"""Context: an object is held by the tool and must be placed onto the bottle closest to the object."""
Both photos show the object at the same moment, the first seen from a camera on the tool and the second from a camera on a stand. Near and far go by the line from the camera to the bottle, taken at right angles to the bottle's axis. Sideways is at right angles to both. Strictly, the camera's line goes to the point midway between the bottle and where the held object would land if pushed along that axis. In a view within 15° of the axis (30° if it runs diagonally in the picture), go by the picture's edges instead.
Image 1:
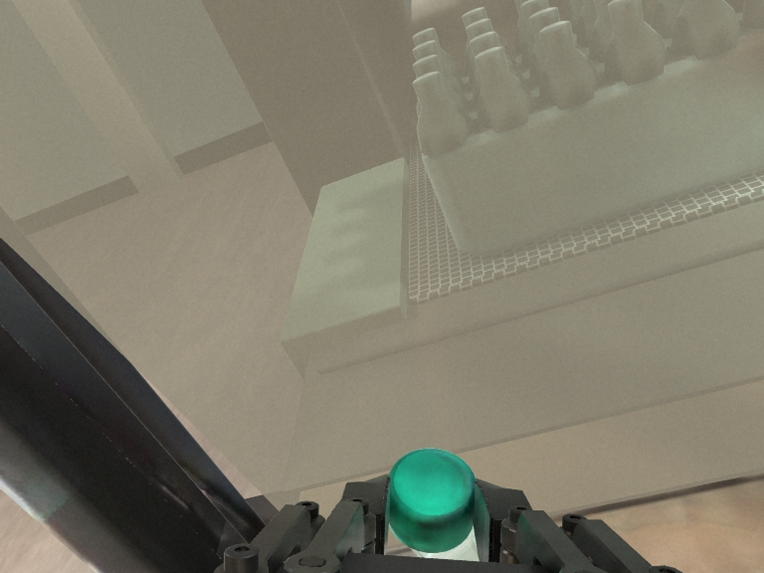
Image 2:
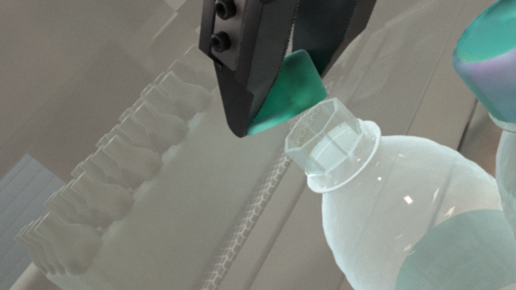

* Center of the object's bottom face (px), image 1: [430, 512]
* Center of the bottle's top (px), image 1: [442, 532]
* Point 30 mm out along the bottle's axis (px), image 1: [412, 479]
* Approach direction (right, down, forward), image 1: [0.38, 0.78, 0.51]
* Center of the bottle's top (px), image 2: [310, 124]
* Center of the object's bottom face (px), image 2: [287, 115]
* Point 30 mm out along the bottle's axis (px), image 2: [248, 62]
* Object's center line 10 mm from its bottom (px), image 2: [274, 88]
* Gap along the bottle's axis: 7.8 mm
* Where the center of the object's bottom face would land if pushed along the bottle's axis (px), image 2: [302, 130]
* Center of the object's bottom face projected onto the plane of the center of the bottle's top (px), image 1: [437, 525]

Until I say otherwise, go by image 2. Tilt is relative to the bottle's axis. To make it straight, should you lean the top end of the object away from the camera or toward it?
toward

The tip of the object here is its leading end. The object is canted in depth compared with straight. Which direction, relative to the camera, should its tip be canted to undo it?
Away from the camera

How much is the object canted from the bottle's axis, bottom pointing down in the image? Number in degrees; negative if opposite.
+19

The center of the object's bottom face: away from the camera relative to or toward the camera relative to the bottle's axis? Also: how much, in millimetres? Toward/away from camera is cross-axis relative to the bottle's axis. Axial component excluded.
Away, 1.3 mm

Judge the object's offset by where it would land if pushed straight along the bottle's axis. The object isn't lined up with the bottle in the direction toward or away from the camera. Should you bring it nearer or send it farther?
Nearer

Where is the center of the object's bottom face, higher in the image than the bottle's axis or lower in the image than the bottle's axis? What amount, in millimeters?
Lower, 3.3 mm

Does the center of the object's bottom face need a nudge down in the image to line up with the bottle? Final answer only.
No
